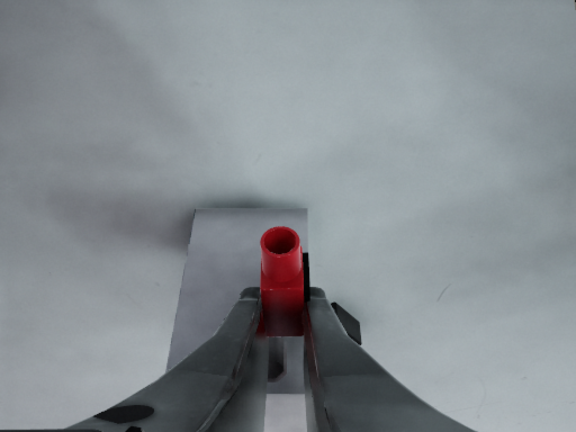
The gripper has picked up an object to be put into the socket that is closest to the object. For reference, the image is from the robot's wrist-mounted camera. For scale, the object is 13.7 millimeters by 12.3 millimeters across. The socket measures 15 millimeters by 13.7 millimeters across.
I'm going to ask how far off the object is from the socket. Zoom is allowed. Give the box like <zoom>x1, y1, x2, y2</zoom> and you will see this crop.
<zoom>140, 190, 370, 420</zoom>
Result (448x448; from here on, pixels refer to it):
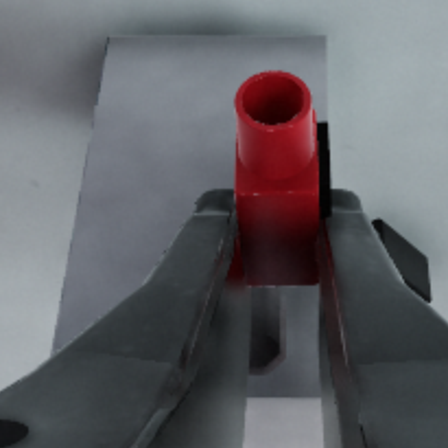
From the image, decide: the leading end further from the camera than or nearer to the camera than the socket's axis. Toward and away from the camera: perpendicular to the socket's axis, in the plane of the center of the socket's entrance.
Further
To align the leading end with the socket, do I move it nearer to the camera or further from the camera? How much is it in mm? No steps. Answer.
1.5 mm nearer
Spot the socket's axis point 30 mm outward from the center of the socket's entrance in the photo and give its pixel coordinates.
(225, 218)
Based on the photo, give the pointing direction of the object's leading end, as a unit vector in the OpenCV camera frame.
[0.03, 0.66, 0.75]
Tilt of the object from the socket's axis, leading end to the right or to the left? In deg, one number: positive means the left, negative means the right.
-1
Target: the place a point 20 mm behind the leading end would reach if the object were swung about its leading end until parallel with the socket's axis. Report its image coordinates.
(285, 161)
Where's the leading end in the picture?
(287, 243)
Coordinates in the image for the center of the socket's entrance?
(237, 322)
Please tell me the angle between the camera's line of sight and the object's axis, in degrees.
30
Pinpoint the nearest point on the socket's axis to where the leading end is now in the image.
(229, 257)
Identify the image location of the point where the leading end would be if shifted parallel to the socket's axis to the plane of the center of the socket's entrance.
(289, 309)
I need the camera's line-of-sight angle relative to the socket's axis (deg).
27
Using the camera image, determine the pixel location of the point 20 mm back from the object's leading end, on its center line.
(283, 163)
